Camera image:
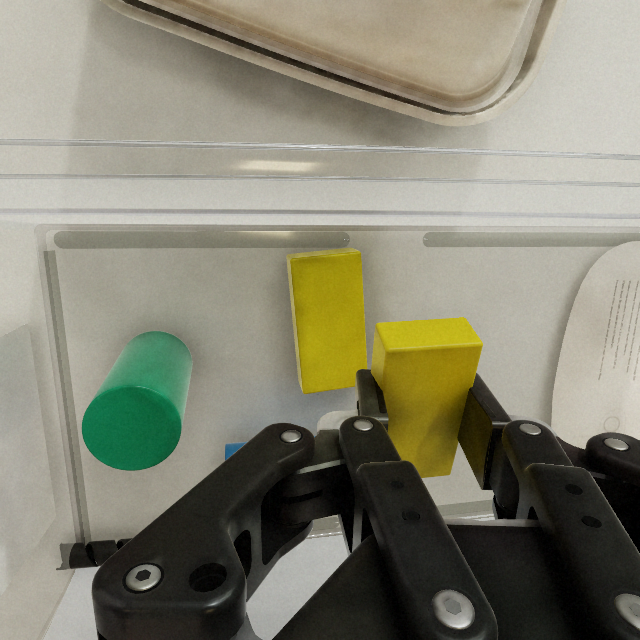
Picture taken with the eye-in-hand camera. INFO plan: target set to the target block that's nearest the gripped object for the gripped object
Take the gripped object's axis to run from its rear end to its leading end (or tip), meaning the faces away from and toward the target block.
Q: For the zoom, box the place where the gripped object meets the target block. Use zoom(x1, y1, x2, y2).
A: zoom(250, 160, 610, 520)
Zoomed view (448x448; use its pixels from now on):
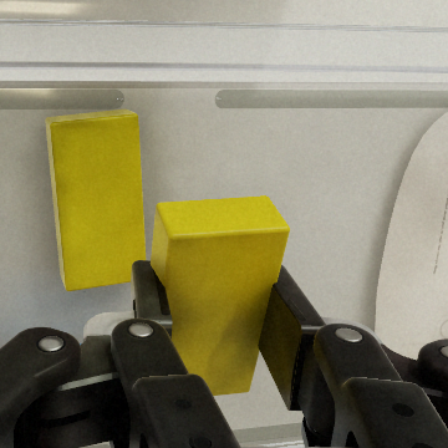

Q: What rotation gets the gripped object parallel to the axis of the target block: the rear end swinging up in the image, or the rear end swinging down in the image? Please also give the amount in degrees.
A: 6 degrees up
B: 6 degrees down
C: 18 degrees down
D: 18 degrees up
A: D

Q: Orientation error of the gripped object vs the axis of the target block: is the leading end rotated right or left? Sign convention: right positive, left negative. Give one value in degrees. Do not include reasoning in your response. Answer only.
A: 3

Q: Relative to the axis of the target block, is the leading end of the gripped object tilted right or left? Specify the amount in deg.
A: 3 degrees right

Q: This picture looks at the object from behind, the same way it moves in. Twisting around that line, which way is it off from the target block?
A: Clockwise.

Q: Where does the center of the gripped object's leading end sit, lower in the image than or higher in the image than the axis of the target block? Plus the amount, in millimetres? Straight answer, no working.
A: 11.7 mm lower

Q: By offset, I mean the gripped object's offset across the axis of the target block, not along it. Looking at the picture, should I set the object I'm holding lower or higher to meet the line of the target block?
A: higher

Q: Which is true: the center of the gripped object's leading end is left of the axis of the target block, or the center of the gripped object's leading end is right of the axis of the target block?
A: Right

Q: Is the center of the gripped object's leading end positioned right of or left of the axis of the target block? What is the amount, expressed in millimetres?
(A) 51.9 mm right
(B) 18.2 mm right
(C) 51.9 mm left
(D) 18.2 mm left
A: B

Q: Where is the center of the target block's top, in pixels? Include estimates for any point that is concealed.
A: [101, 206]

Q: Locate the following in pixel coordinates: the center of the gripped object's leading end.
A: [198, 286]

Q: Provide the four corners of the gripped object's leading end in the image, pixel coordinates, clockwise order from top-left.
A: [155, 200], [268, 193], [233, 354], [139, 363]

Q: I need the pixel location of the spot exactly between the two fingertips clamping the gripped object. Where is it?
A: [203, 293]

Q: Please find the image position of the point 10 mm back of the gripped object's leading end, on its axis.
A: [209, 311]

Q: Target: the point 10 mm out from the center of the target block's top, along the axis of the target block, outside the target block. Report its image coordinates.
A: [108, 214]

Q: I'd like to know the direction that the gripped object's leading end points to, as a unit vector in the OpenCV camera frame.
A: [-0.13, -0.55, 0.82]

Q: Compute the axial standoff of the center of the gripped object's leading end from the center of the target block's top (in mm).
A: 44.5

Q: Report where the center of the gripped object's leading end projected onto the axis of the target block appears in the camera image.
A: [136, 251]

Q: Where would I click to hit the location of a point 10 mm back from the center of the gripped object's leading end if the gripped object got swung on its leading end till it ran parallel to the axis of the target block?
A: [212, 301]

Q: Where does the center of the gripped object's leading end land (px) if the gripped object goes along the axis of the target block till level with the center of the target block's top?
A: [152, 235]
